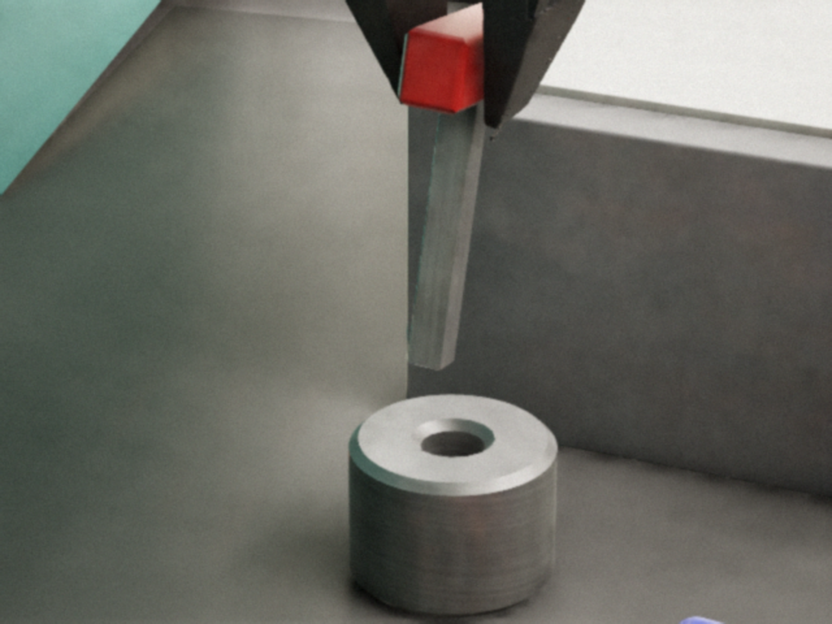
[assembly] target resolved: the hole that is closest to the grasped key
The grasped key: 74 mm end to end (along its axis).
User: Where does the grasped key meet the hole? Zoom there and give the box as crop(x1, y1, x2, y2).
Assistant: crop(250, 210, 550, 510)
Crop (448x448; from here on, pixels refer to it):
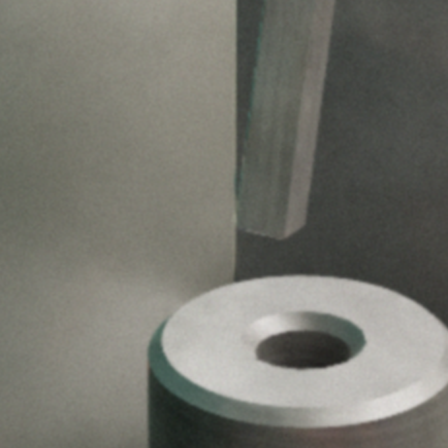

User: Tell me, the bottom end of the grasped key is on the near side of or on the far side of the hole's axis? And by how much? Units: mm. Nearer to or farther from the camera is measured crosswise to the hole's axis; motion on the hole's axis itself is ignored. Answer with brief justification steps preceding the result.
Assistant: Bottom at (269, 228), hole at (303, 340)
Gap along the axis ≈ 15.7 mm
Pushed straight in, it lands at (268, 328)
Its miss has a component of 11.1 px to the far side
Scale that way ≈ 3.28 px/mm
Offset = 11.1 / 3.28 = 3.4 mm
Answer: 3.4 mm to the far side

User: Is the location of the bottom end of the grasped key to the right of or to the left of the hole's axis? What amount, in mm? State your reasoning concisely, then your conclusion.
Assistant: Bottom at (269, 228), hole at (303, 340)
Gap along the axis ≈ 15.7 mm
Pushed straight in, it lands at (268, 328)
Its miss has a component of 34.9 px left
Scale that way ≈ 7.07 px/mm
Offset = 34.9 / 7.07 = 4.9 mm
Answer: 4.9 mm left

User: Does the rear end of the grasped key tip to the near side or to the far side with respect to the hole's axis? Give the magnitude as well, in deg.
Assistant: 9 deg to the far side

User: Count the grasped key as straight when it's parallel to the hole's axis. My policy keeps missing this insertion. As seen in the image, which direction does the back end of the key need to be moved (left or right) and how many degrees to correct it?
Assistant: Left, 7 degrees

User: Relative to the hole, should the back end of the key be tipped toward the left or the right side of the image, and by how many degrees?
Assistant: Toward the left side, 7 degrees

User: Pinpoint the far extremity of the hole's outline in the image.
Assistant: (303, 313)

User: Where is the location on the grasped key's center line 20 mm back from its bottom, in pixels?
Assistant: (287, 91)

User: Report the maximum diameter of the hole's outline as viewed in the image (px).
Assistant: 117

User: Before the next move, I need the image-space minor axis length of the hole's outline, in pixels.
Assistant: 54

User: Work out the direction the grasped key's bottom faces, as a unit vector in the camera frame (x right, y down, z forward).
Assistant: [-0.13, 0.95, 0.28]

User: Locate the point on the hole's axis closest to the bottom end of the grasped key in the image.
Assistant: (304, 239)

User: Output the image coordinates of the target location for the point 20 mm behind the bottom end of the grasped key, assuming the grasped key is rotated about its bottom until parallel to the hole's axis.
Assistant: (270, 98)
